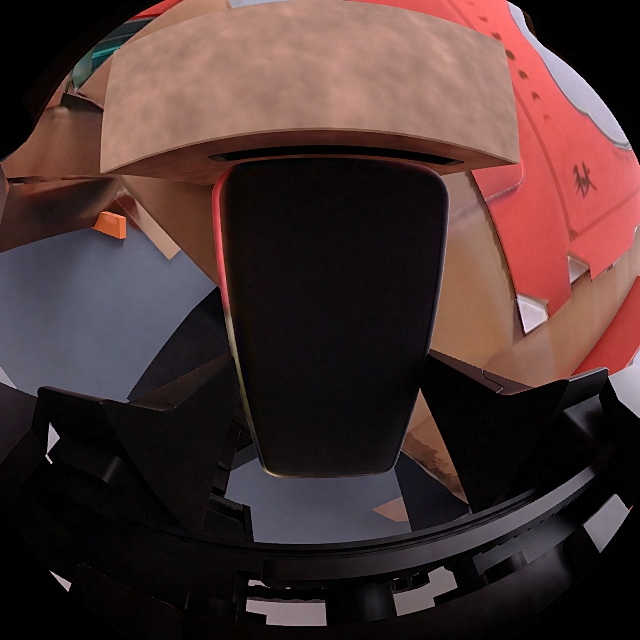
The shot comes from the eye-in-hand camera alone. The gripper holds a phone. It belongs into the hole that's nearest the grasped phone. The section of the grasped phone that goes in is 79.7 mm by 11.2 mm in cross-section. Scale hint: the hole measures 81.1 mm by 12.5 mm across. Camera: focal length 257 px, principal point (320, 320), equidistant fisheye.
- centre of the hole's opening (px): (340, 150)
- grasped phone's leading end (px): (332, 158)
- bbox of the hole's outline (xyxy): [216, 154, 457, 164]
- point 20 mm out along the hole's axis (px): (341, 206)
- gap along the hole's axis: 3.9 mm
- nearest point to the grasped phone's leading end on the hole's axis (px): (341, 160)
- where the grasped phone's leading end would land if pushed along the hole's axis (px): (332, 147)
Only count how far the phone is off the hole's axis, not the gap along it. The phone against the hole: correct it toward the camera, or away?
away
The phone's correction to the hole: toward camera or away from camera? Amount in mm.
Away from camera, 3.7 mm.
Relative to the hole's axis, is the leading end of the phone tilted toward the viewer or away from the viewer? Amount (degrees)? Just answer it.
toward, 1°
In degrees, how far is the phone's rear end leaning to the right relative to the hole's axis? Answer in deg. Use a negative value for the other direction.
0
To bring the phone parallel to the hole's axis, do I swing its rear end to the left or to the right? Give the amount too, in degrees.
0°
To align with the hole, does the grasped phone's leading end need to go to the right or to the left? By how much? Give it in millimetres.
right, 2.8 mm
